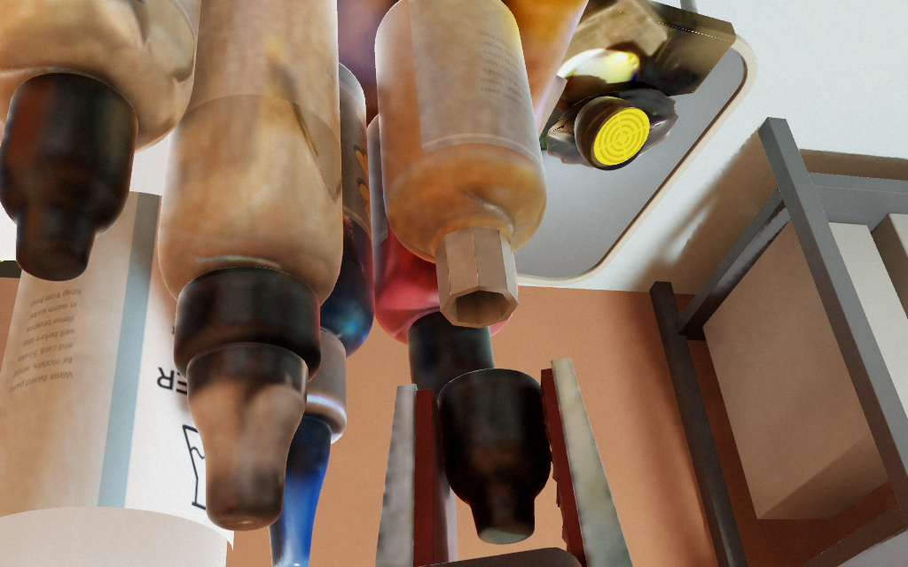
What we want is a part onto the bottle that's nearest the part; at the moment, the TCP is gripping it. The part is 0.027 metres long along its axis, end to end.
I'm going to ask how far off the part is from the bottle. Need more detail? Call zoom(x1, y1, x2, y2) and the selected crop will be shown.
zoom(280, 127, 720, 567)
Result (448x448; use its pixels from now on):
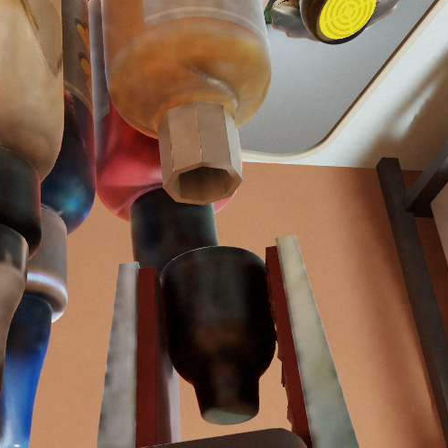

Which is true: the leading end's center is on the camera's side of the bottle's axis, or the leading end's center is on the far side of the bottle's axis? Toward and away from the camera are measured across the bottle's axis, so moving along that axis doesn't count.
Far side

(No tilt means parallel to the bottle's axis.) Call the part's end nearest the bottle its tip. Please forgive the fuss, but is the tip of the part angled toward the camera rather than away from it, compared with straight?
No

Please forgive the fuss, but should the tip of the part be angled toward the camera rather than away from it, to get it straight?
Yes
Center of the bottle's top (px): [202, 184]
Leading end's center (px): [213, 272]
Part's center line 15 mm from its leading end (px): [221, 348]
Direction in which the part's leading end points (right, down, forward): [-0.08, -0.80, 0.60]
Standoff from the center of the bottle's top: 16 mm
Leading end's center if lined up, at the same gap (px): [212, 260]
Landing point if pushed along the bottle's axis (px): [203, 198]
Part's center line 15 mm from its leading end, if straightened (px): [222, 349]
